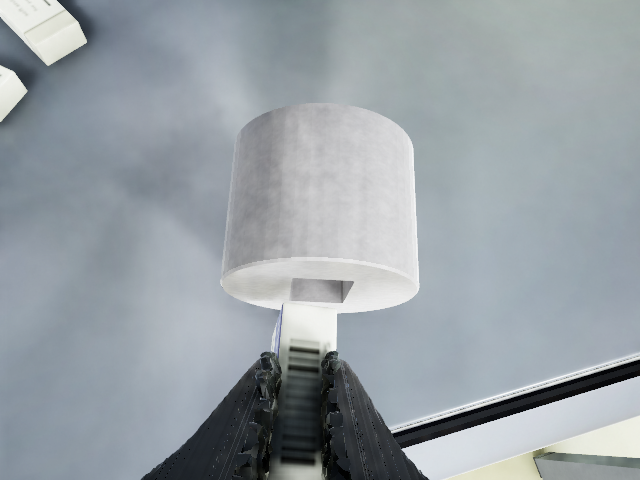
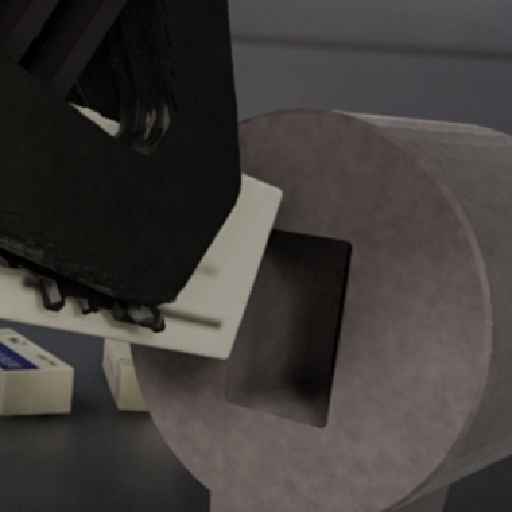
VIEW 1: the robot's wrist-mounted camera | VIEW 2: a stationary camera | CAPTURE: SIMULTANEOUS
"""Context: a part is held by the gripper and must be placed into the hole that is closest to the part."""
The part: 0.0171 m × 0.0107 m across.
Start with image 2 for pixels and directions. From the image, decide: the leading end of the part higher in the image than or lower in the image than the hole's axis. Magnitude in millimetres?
7 mm higher

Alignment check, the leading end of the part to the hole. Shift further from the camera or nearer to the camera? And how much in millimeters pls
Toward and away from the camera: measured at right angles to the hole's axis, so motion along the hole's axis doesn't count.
2 mm nearer

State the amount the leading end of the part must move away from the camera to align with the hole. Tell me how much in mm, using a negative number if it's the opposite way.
-2

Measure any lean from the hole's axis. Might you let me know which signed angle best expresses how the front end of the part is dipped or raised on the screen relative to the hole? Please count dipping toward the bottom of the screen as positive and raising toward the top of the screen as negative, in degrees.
+13°

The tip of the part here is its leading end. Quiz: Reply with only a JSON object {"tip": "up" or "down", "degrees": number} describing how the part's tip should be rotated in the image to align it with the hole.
{"tip": "up", "degrees": 13}

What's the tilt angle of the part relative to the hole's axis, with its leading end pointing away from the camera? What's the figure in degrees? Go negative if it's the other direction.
2

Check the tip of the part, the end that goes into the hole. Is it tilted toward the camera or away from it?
Away from it

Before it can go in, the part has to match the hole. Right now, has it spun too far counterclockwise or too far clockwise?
clockwise

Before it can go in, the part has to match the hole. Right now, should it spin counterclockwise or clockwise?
counterclockwise
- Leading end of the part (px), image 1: [303, 322]
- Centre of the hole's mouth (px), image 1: [319, 291]
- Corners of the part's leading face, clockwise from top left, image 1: [282, 300], [337, 307], [320, 340], [272, 335]
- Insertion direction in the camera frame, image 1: [0.03, -0.93, 0.36]
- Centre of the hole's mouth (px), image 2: [284, 326]
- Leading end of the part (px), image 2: [215, 263]
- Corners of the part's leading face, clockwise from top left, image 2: [201, 169], [286, 191], [229, 361], [150, 330]
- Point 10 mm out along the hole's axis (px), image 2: [229, 335]
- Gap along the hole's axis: 8 mm
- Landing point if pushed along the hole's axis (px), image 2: [262, 259]
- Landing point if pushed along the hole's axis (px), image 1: [304, 282]

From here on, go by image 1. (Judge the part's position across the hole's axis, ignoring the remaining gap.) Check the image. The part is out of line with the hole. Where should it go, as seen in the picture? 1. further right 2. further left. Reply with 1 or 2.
1

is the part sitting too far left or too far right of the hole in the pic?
too far left
